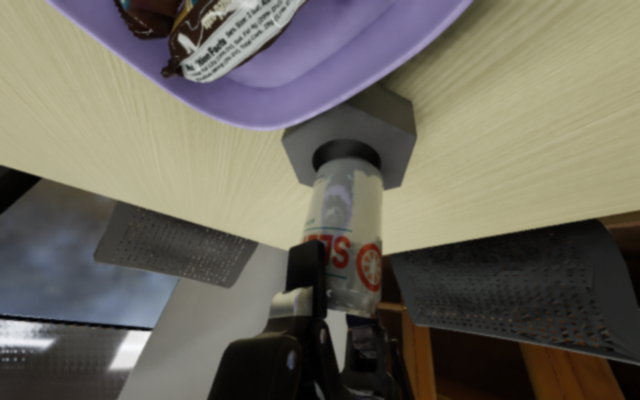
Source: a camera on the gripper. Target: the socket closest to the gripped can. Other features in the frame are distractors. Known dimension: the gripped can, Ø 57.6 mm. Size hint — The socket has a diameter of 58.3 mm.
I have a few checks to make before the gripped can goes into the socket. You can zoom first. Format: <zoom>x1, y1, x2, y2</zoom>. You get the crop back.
<zoom>140, 80, 450, 390</zoom>
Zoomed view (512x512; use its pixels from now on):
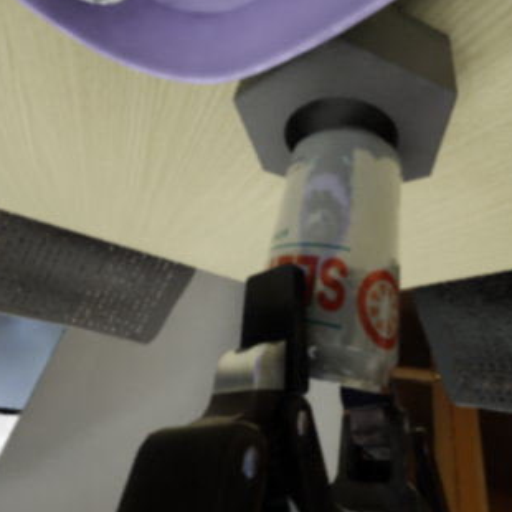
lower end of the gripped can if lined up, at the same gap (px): [338, 144]
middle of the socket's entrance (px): [339, 141]
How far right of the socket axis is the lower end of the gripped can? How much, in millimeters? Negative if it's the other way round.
4.4
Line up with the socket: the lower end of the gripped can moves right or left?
left
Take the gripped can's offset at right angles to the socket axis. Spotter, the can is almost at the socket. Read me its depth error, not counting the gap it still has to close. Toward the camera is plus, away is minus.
-8.0 mm
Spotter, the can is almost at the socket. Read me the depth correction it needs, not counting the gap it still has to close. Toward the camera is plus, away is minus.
+8.0 mm
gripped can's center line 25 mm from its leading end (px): [340, 194]
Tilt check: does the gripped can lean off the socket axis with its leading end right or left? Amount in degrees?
right, 1.4°
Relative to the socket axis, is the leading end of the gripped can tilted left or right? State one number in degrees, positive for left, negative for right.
-1.4
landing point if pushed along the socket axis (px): [346, 152]
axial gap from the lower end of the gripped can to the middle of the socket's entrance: 2.1 mm
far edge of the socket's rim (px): [336, 174]
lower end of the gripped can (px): [346, 155]
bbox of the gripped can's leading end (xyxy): [303, 123, 392, 180]
